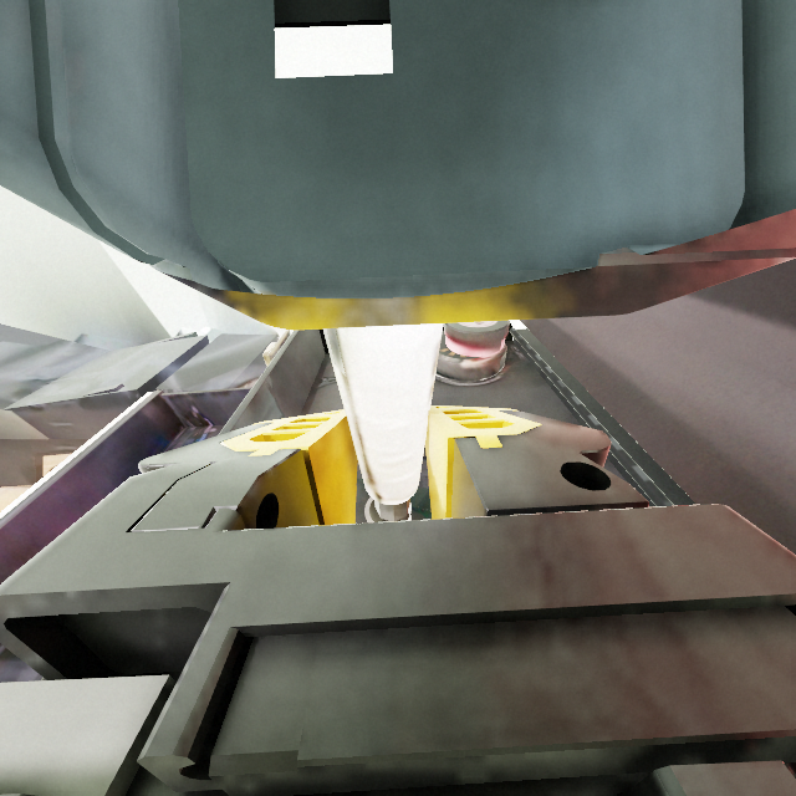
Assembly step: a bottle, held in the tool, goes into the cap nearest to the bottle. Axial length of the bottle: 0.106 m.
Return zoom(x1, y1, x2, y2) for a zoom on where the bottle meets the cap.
zoom(330, 420, 480, 570)
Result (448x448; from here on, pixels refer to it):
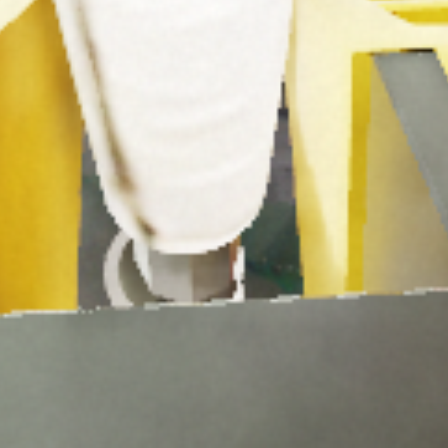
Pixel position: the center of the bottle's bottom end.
[187, 254]
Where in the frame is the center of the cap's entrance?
[173, 264]
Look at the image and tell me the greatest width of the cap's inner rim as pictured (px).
113 px
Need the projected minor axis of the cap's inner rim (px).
100 px
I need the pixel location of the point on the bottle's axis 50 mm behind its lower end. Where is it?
[178, 59]
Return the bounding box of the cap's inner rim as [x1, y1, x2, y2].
[118, 216, 229, 317]
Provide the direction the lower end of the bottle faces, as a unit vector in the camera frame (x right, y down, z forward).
[0.01, 0.75, 0.66]
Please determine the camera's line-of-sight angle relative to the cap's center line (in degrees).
33°
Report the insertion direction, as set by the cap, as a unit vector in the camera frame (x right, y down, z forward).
[0.07, 0.80, 0.59]
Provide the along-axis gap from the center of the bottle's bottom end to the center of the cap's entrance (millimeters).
2.1 mm
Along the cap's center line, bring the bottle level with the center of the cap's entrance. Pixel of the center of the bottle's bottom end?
[189, 261]
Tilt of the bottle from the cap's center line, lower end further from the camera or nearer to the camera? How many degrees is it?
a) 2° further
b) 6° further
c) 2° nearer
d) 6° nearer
b
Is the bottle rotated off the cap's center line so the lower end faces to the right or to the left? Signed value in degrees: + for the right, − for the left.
-3
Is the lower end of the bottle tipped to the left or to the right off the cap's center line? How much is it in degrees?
left, 3°
